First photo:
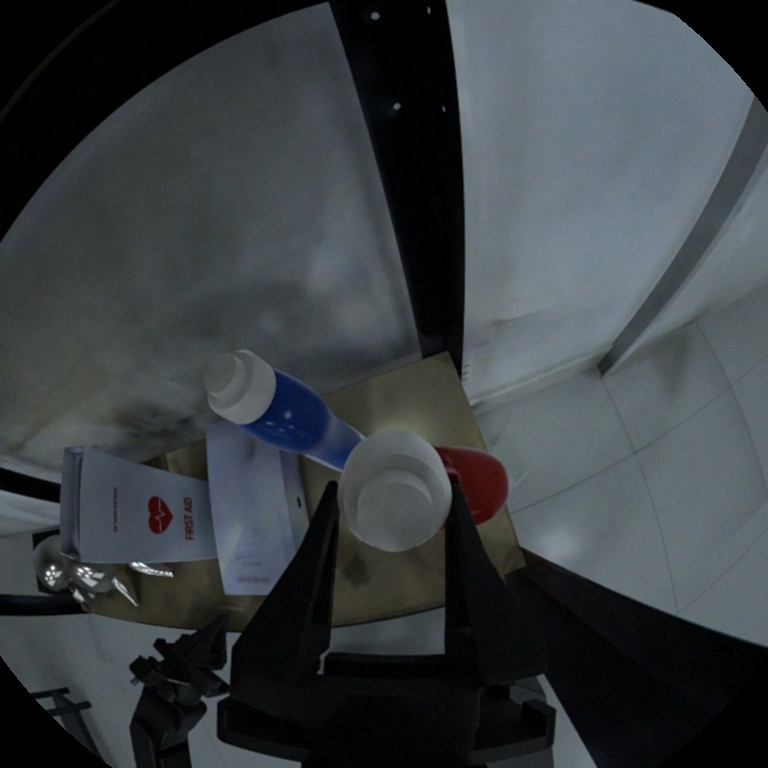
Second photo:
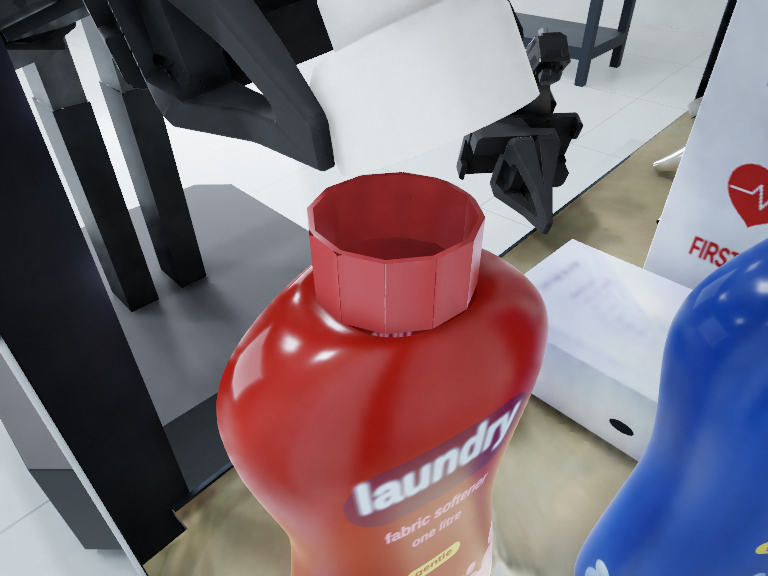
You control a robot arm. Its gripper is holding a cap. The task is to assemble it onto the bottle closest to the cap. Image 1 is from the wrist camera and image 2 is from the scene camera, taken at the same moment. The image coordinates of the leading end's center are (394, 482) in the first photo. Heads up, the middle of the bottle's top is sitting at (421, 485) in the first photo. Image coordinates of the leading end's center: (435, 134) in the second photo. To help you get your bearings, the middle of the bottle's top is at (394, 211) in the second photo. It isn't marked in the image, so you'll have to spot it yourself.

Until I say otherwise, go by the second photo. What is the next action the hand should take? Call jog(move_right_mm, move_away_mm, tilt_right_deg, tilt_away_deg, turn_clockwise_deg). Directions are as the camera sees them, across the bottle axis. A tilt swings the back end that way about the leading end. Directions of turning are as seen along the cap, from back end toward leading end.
jog(-8.8, -5.8, 22, -18, 0)
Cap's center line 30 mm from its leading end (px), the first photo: (394, 514)
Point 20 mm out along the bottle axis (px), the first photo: (417, 481)
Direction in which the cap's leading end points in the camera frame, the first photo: [0.02, -0.08, 1.00]
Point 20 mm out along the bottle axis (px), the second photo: (394, 127)
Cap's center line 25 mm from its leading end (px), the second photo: (392, 17)
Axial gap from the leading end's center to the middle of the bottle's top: 16.2 mm
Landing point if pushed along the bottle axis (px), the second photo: (432, 199)
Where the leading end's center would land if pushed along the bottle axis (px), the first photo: (399, 485)
